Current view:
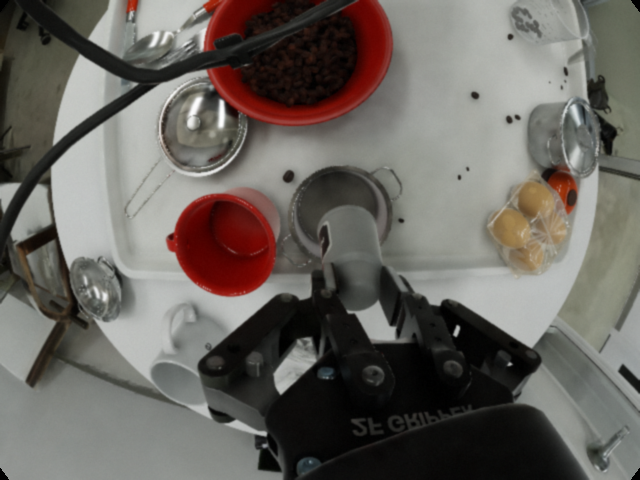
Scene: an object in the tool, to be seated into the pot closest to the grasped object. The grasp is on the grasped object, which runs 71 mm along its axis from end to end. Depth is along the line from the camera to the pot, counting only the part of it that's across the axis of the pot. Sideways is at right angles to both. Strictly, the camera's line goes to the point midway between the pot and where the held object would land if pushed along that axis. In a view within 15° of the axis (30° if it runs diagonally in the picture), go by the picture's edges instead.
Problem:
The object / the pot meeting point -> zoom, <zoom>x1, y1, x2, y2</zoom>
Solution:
<zoom>260, 130, 450, 320</zoom>
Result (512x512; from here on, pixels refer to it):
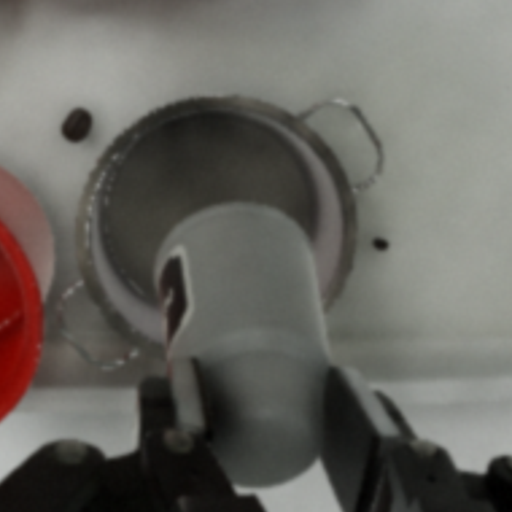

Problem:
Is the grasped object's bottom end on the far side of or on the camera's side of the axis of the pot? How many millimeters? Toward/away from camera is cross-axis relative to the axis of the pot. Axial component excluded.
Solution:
0.0 mm

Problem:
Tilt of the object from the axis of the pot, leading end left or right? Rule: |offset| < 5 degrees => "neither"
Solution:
right

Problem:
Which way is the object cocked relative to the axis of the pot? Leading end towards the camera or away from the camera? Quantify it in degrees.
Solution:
towards, 17 degrees

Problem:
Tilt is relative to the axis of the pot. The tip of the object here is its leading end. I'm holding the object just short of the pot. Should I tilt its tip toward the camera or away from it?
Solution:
Away from the camera.

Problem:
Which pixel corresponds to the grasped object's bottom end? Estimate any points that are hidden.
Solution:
(234, 270)

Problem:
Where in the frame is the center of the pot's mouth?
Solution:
(218, 238)

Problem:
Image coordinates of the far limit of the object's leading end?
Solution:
(263, 326)

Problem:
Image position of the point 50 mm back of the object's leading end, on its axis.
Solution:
(253, 391)

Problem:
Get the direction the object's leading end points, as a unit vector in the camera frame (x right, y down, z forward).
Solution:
[-0.01, -0.61, 0.80]

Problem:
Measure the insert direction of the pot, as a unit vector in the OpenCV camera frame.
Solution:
[-0.03, -0.32, 0.95]

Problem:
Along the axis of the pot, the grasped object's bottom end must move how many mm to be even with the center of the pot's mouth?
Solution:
Hard to tell at this size: roughly 33 to 59 mm. A closer look would settle it.
